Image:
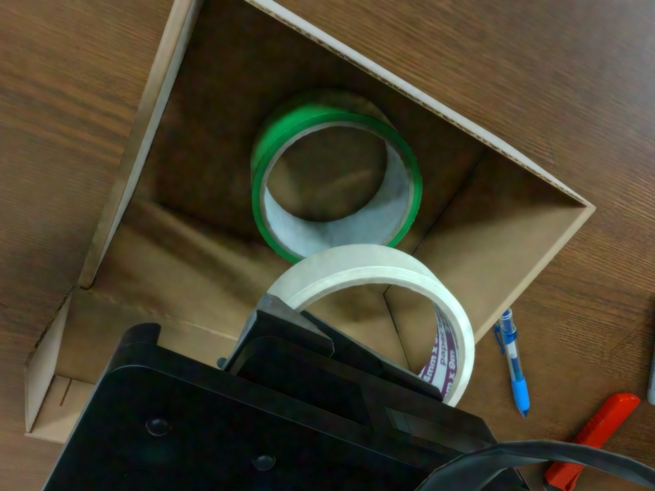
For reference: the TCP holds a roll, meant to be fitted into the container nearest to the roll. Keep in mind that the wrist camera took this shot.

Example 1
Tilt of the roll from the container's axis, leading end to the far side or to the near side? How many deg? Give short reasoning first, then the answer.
If it were straight, the roll would be seen about 42° from end-on
It's seen about 33° from end-on
Its rear end leans 42 - 33 = 9° to the near side, so its leading end points to the far side
=> far side, 9°
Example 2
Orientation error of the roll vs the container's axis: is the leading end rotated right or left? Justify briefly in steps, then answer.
Leading end at [352, 340]
10 mm back along its center line: [357, 353]
If it were straight, that would be at [356, 356]
The difference has a component of 1.7 px right
At about 2.39 px/mm, that's 1.7 / 2.39 = 0.7 mm
Its rear end leans asin(0.7 / 10) = 4° that way, so its leading end points left
=> left
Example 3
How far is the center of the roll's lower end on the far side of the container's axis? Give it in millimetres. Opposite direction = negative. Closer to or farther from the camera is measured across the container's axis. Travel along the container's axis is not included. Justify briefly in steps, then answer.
Leading end at [352, 340], container at [343, 247]
Gap along the axis ≈ 25.1 mm
Pushed straight in, it lands at [343, 306]
Its miss has a component of 56.6 px to the far side
Scale that way ≈ 1.79 px/mm
Offset = 56.6 / 1.79 = 31.6 mm
=> 31.6
